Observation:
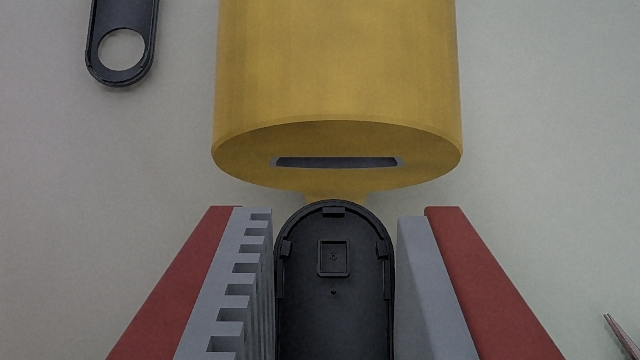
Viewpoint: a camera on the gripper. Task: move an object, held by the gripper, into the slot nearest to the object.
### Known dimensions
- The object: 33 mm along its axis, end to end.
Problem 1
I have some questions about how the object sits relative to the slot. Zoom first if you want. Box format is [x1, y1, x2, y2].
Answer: [140, 30, 470, 360]
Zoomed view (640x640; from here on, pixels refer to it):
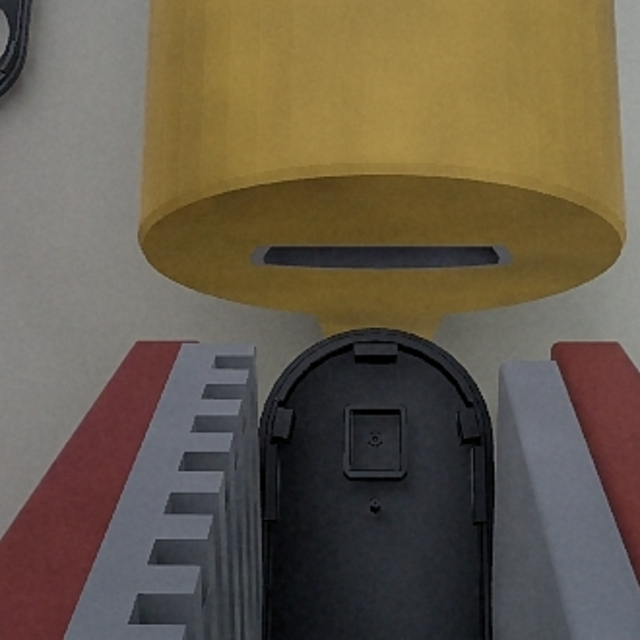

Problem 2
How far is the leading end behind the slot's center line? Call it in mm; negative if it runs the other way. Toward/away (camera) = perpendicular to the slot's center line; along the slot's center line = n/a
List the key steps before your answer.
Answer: Leading end at (375, 327), slot at (381, 258)
Gap along the axis ≈ 5.9 mm
Pushed straight in, it lands at (375, 236)
Its miss has a component of 21.3 px toward the viewer
Scale that way ≈ 4.63 px/mm
Offset = 21.3 / 4.63 = 4.6 mm
Answer: -4.6

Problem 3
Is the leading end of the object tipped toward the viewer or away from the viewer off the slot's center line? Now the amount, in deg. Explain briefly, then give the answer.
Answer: Leading end at (375, 327)
10 mm back along its center line: (375, 489)
If it were straight, that would be at (375, 489)
The difference has a component of 0.5 px toward the viewer
At about 2.05 px/mm, that's 0.5 / 2.05 = 0.2 mm
Its rear end leans asin(0.2 / 10) = 1° that way, so its leading end points away from the viewer
Answer: Away, 1 degree
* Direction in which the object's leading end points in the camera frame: [0.01, -0.96, 0.29]
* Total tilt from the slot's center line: 1 degree
